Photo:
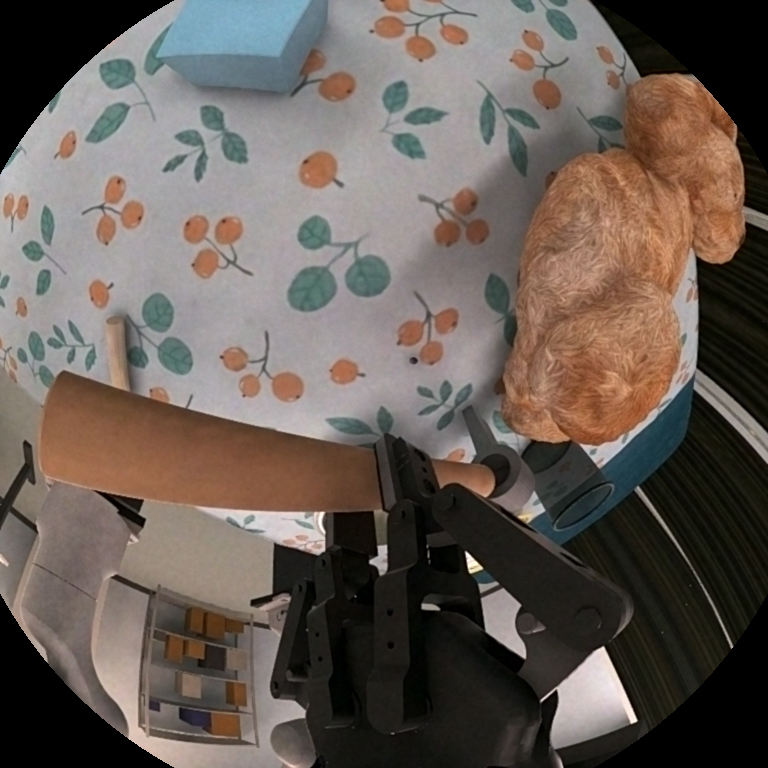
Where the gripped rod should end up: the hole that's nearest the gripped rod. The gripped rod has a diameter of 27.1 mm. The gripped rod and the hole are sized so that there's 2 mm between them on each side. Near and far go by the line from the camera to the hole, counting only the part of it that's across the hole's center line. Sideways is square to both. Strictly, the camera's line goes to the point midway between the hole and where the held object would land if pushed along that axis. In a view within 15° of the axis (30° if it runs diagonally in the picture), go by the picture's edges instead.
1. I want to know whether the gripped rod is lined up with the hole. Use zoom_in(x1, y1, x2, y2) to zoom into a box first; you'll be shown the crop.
zoom_in(410, 410, 570, 570)
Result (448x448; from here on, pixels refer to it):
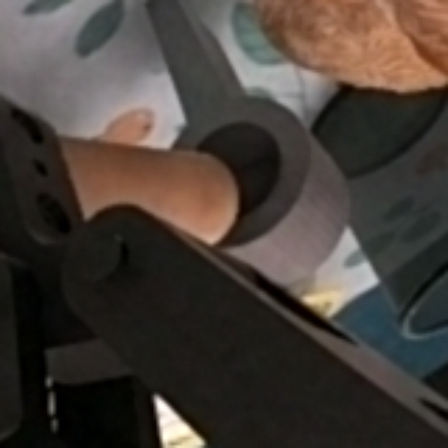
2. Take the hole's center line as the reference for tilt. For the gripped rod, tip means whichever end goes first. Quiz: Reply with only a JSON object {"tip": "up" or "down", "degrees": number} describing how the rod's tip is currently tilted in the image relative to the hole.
{"tip": "up", "degrees": 13}
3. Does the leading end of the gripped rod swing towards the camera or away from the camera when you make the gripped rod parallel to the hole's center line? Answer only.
towards
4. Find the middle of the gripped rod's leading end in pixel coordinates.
(193, 201)
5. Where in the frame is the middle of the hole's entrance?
(231, 170)
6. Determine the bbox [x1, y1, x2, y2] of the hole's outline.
[184, 121, 281, 220]
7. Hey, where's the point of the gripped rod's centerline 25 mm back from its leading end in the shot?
(157, 201)
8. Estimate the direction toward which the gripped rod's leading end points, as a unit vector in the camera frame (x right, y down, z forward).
[0.64, 0.27, 0.72]
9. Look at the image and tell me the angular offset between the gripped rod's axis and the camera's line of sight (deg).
22
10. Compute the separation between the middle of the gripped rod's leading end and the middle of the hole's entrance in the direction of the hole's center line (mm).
10.6
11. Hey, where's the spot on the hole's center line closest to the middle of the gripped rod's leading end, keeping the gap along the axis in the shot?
(217, 156)
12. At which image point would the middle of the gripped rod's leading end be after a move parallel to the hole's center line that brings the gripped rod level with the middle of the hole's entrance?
(208, 213)
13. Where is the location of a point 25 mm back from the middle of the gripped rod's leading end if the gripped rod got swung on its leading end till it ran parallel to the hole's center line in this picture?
(152, 168)
